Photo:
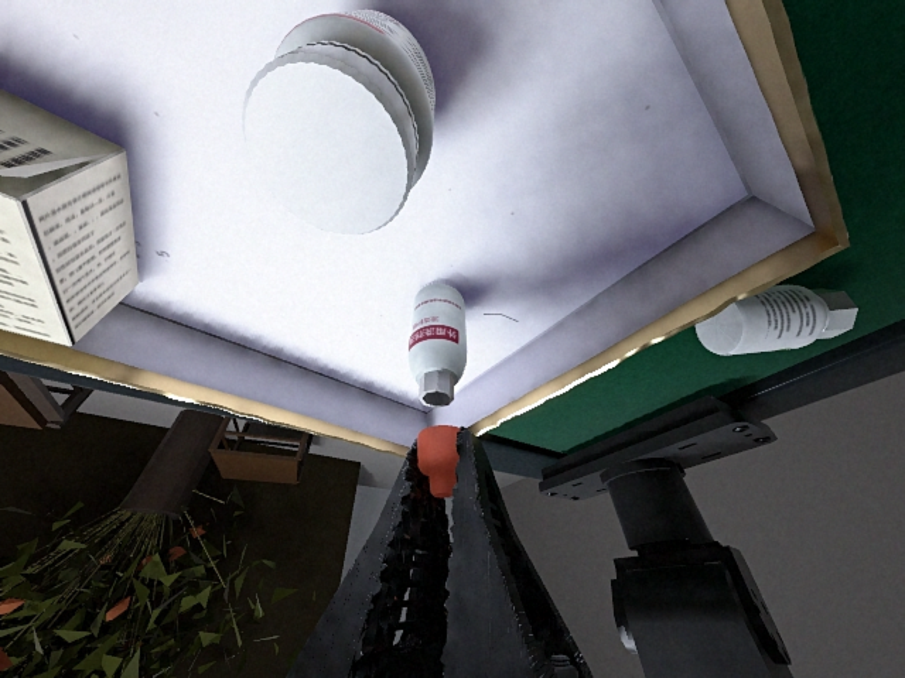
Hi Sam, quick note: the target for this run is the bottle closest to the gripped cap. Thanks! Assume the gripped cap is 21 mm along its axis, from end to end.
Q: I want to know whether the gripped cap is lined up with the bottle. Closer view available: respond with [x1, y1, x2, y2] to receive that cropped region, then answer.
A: [330, 350, 510, 530]
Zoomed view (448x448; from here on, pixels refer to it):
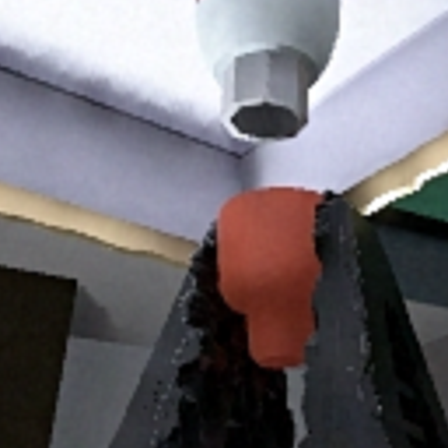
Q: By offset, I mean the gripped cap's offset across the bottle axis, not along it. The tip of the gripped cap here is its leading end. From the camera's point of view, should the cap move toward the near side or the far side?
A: Toward the near side.
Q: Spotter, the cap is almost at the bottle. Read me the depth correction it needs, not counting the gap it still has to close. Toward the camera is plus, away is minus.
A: +4.6 mm
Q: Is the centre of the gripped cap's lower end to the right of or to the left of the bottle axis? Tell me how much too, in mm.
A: right, 2.3 mm
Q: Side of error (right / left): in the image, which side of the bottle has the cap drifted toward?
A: Right
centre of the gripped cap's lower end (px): (279, 213)
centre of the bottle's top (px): (265, 121)
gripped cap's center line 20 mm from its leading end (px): (281, 353)
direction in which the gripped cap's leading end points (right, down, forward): [-0.04, -0.76, 0.65]
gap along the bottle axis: 13.4 mm
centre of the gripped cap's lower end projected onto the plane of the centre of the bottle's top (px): (279, 136)
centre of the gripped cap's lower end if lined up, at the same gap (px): (264, 200)
